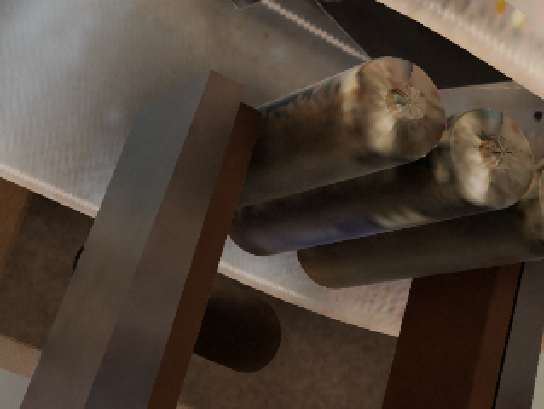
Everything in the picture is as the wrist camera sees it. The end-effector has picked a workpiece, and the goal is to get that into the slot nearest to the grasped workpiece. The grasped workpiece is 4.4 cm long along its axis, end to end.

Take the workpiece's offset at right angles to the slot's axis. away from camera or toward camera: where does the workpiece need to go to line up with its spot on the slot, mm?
away from camera, 1.3 mm
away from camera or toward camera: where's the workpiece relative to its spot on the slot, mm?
toward camera, 1.3 mm
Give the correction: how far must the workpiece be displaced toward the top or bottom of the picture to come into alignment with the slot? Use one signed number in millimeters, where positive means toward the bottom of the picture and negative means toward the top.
+10.3 mm
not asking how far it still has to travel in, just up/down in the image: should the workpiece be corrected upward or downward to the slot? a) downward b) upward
a
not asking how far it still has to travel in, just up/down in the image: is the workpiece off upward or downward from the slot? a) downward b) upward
b
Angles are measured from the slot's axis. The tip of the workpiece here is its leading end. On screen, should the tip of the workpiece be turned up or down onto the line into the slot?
up
